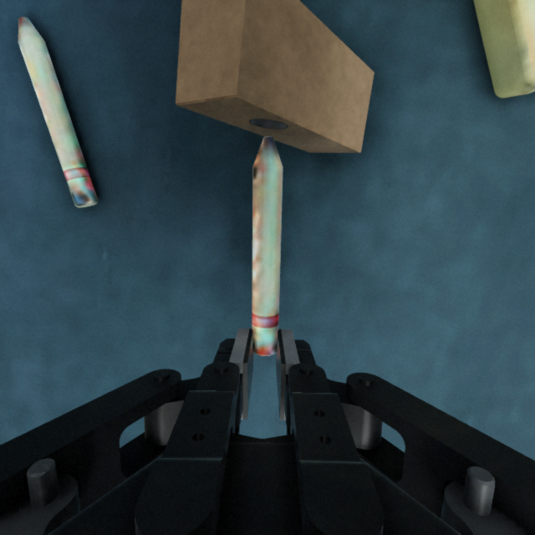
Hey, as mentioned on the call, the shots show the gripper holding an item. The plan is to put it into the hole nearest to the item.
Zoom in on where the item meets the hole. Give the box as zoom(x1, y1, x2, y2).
zoom(200, 100, 350, 250)
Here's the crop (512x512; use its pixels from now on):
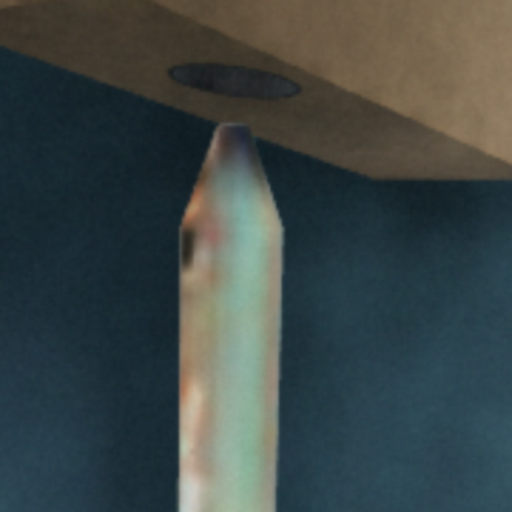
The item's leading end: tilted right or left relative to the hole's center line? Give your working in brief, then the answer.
Leading end at (233, 124)
30 mm back along its center line: (229, 391)
If it were straight, that would be at (203, 390)
The difference has a component of 26.1 px right
At about 8.35 px/mm, that's 26.1 / 8.35 = 3.1 mm
Its back end leans asin(3.1 / 30) = 6° that way, so its leading end points left
Answer: Left
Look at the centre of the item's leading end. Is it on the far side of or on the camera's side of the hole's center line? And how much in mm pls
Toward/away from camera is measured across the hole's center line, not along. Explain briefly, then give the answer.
Leading end at (233, 124), hole at (234, 82)
Gap along the axis ≈ 3.9 mm
Pushed straight in, it lands at (237, 87)
Its miss has a component of 5.2 px away from the camera
Scale that way ≈ 2.0 px/mm
Offset = 5.2 / 2.0 = 2.6 mm
Answer: Far side, 2.6 mm
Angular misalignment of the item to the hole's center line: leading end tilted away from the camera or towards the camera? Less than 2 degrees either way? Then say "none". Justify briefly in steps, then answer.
If it were straight, the item would be seen about 80° from end-on
It's seen about 83° from end-on
Its back end leans 83 - 80 = 3° away from the camera, so its leading end points towards the camera
Answer: Towards
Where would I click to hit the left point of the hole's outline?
(173, 73)
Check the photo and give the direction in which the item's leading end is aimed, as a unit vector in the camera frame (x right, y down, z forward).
[0.02, -0.97, -0.25]
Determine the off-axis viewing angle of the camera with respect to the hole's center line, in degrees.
78 degrees
